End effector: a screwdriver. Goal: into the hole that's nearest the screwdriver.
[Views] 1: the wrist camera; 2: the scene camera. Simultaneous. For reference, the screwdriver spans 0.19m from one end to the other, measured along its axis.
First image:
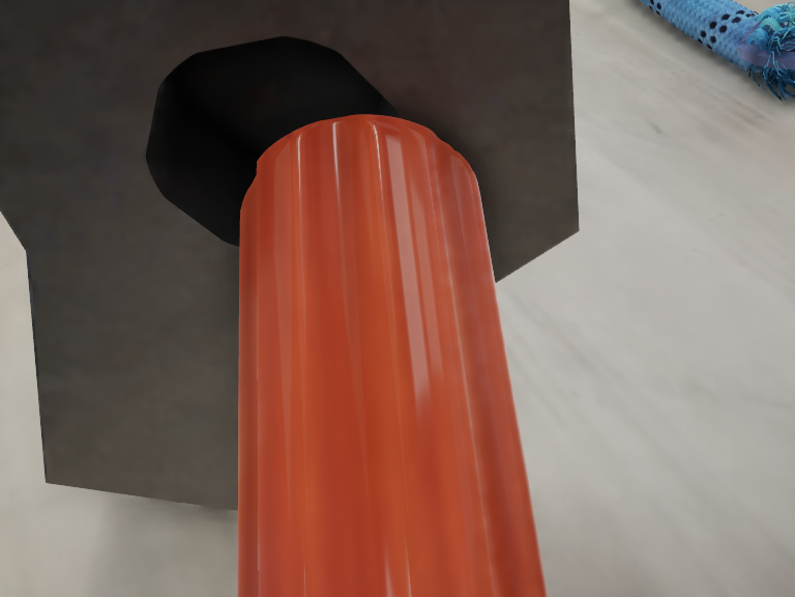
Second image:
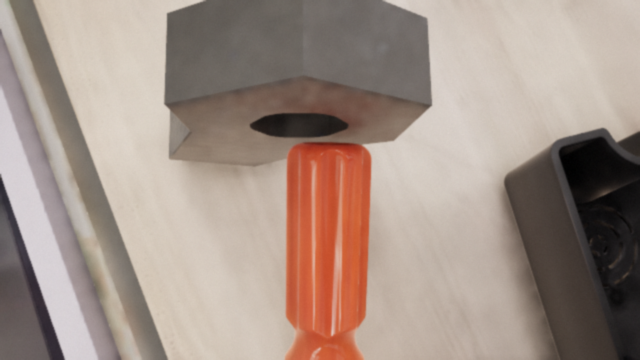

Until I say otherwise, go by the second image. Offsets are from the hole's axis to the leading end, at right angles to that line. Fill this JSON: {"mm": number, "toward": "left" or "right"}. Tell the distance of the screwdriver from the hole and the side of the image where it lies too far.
{"mm": 10.2, "toward": "right"}

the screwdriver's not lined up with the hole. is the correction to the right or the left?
to the left

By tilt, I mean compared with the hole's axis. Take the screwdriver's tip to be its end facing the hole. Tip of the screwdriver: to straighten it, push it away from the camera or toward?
Away

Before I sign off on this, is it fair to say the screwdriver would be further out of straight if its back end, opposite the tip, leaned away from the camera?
Yes

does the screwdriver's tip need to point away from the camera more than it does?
yes

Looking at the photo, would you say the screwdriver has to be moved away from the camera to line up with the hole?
No

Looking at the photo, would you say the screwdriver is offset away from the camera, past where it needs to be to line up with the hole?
Yes

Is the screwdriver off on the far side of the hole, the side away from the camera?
Yes

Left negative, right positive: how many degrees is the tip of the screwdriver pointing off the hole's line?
2°

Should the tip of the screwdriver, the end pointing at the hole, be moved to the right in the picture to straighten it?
No
